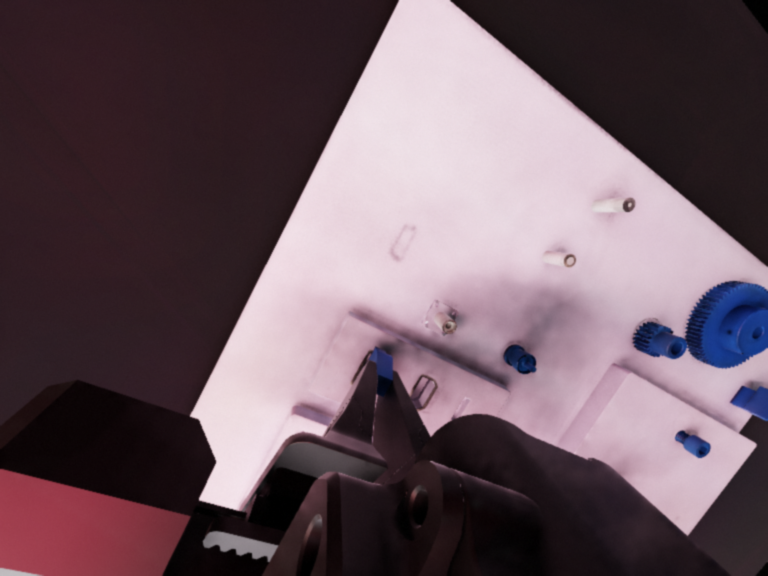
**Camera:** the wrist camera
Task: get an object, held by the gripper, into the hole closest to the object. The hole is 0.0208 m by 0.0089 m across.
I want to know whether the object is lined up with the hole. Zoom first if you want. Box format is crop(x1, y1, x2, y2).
crop(330, 320, 430, 420)
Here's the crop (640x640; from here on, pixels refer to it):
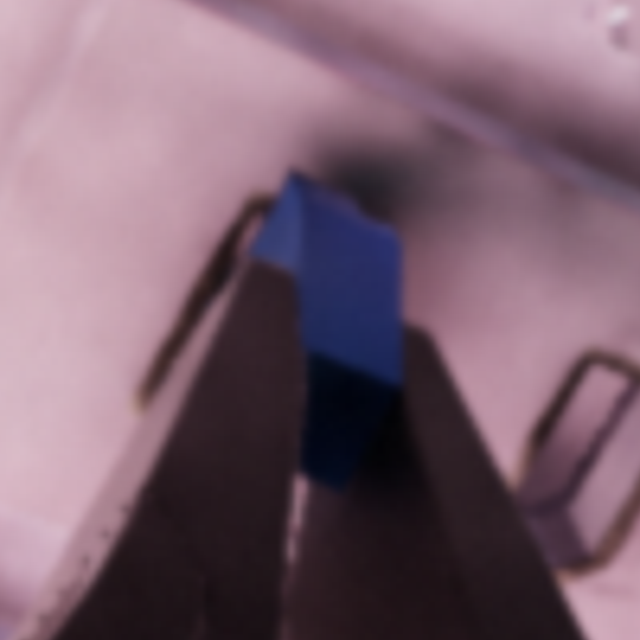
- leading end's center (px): [274, 271]
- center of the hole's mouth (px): [247, 322]
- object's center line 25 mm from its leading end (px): [319, 411]
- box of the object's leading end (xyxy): [195, 168, 354, 372]
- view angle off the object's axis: 26 degrees
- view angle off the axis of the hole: 28 degrees
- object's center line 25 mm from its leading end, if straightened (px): [318, 415]
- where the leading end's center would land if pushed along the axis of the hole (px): [273, 267]
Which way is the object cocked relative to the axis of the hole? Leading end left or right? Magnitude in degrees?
0 degrees
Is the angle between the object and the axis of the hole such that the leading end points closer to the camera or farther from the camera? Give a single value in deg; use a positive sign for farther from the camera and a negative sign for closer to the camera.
1
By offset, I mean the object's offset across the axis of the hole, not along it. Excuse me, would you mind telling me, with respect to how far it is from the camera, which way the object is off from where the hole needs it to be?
Too near the camera
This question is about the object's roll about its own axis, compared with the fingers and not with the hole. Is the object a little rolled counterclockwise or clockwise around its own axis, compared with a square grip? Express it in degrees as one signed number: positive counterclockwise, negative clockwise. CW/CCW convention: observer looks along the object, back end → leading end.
0
